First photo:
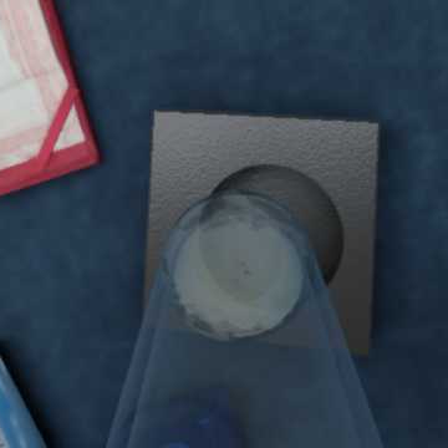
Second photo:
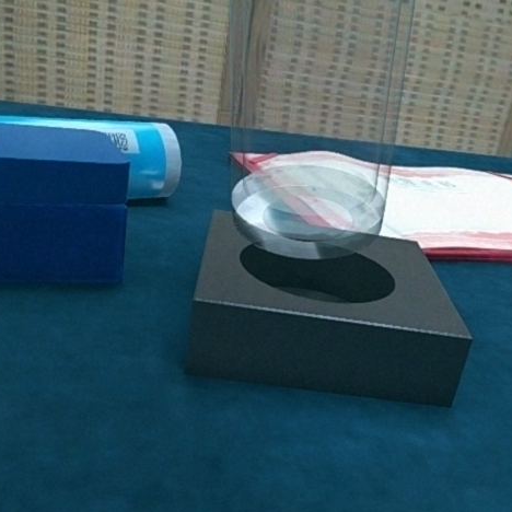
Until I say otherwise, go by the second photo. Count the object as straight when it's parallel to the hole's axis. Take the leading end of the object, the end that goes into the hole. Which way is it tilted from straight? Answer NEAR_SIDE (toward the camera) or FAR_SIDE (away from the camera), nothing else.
FAR_SIDE
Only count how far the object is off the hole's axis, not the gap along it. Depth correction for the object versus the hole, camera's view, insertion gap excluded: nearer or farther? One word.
nearer
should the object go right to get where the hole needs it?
yes
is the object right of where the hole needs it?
no
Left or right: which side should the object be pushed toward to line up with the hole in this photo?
right
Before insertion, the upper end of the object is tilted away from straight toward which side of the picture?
Left
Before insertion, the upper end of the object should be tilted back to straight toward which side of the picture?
Right
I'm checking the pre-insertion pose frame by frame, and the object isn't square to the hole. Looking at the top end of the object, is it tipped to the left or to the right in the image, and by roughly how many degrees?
To the left, about 6°
